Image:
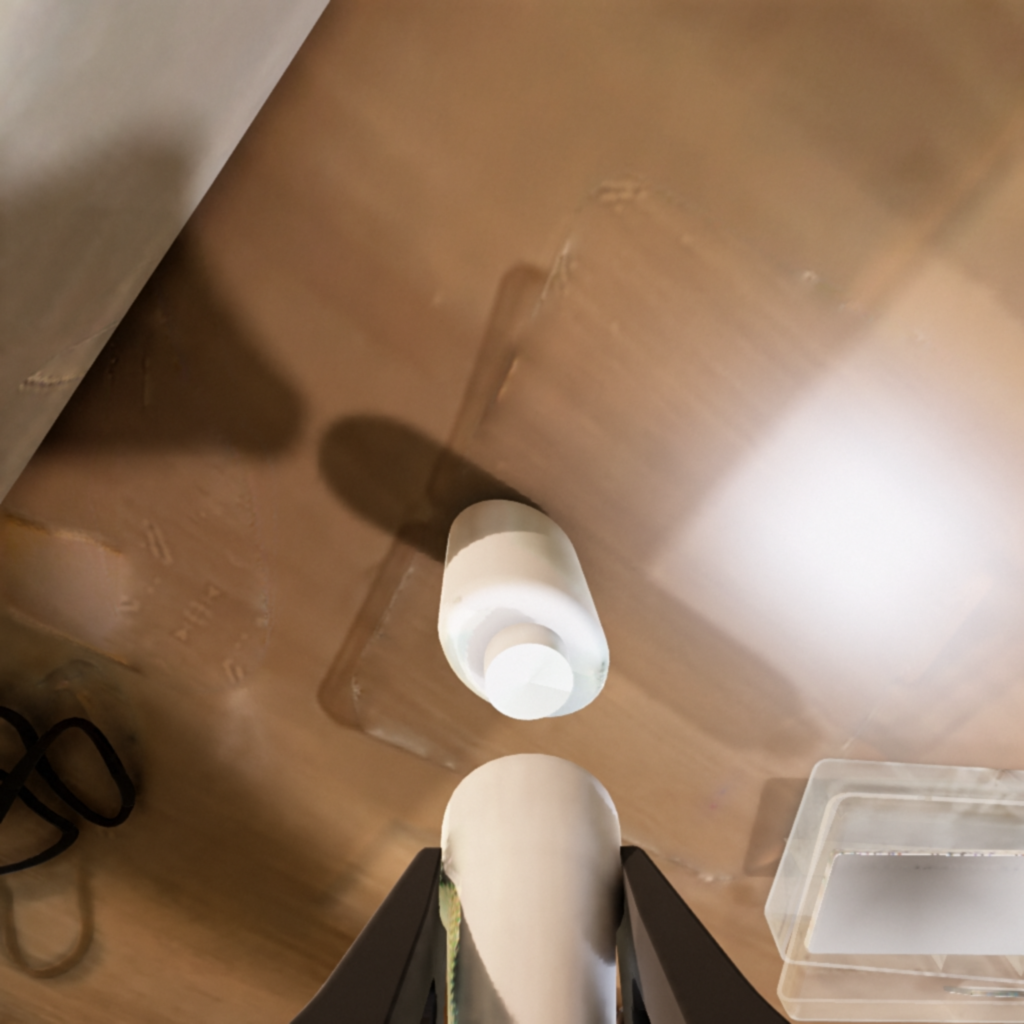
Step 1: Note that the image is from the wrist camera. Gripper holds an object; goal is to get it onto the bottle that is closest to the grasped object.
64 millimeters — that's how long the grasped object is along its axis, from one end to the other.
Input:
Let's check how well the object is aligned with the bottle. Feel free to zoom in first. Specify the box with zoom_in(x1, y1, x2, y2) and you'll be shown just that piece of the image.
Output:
zoom_in(220, 494, 750, 1024)
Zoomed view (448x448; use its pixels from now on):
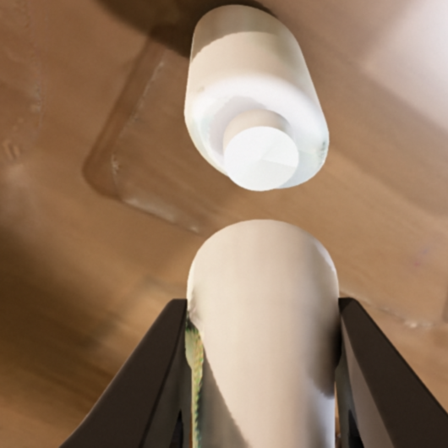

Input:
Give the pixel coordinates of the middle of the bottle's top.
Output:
(261, 159)

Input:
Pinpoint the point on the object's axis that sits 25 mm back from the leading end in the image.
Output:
(261, 416)

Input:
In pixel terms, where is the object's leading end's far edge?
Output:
(269, 334)

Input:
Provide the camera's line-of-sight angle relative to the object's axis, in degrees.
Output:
42 degrees

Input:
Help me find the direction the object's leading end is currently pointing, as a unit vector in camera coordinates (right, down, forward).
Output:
[0.03, -0.33, 0.94]

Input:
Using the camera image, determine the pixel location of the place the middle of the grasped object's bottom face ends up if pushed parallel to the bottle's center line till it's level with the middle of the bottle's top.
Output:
(253, 171)

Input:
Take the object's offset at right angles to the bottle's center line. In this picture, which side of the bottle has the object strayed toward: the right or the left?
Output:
It has strayed toward the left.

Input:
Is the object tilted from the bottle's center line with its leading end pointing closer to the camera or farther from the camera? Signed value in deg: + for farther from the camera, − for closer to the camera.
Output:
0

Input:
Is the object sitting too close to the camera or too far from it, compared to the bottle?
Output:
Too far

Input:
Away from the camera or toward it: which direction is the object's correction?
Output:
Toward the camera.

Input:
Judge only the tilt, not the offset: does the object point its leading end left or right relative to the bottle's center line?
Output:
Right

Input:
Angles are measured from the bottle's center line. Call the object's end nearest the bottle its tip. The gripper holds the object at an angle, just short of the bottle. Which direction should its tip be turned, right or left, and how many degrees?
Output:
Left, 4 degrees
